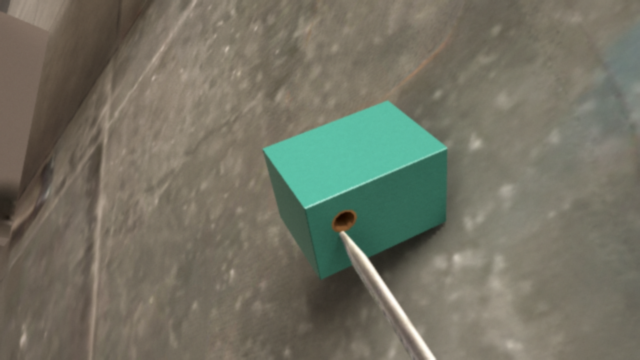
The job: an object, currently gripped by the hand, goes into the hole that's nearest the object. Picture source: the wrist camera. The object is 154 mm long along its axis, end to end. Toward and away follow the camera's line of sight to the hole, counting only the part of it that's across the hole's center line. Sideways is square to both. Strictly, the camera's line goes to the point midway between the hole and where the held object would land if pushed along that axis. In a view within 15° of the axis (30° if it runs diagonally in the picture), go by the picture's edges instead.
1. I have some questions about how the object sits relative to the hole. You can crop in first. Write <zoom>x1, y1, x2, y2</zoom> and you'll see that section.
<zoom>300, 180, 400, 280</zoom>
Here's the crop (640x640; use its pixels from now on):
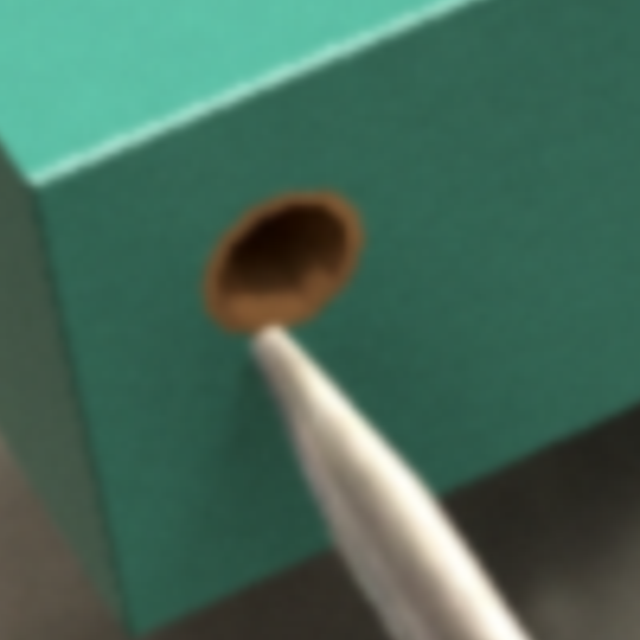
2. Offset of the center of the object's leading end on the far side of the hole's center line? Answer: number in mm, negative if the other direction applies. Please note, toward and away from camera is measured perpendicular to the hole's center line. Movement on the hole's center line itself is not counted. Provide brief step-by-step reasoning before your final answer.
Leading end at (268, 343), hole at (283, 263)
Gap along the axis ≈ 0.7 mm
Pushed straight in, it lands at (262, 335)
Its miss has a component of 44.0 px away from the camera
Scale that way ≈ 13.05 px/mm
Offset = 44.0 / 13.05 = 3.4 mm
Final answer: 3.4
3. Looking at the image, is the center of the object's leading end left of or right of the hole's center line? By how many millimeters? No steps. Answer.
3.1 mm left
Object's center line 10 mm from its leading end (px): (347, 464)
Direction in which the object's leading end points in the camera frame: [-0.36, -0.52, 0.78]
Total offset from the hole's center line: 4.6 mm
